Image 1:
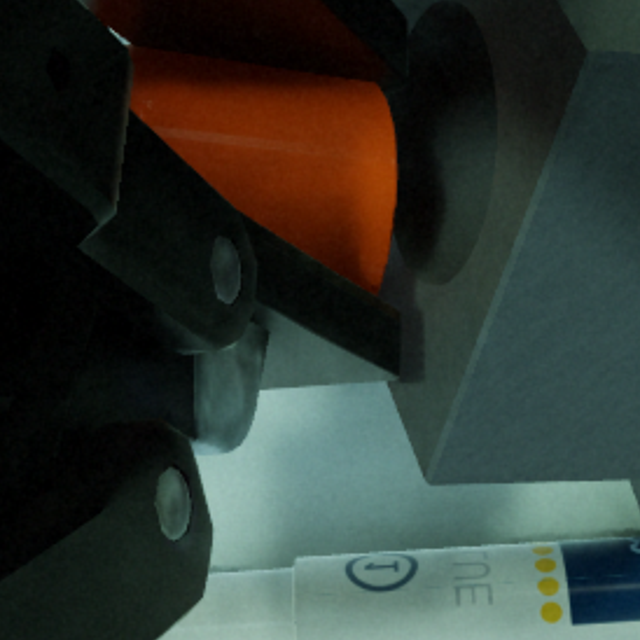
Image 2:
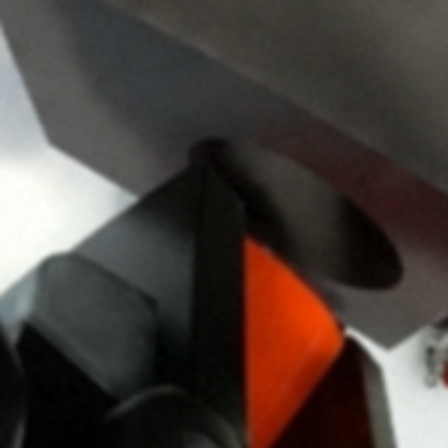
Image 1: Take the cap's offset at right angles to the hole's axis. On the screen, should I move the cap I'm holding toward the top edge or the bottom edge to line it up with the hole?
top
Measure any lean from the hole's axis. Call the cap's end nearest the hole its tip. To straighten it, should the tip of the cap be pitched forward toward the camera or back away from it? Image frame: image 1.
The tip should be pitched back away from the camera.
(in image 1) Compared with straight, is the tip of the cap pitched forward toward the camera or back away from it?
The tip is pitched forward toward the camera.
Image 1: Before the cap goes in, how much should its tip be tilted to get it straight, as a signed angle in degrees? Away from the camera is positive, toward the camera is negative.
+2°
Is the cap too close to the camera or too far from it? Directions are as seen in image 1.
Too far
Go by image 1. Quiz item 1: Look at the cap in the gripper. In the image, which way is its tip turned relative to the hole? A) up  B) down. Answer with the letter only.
B
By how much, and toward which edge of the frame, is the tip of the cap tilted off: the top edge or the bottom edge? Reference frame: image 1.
5° toward the bottom edge
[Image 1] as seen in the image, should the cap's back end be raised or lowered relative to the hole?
it should be lowered.
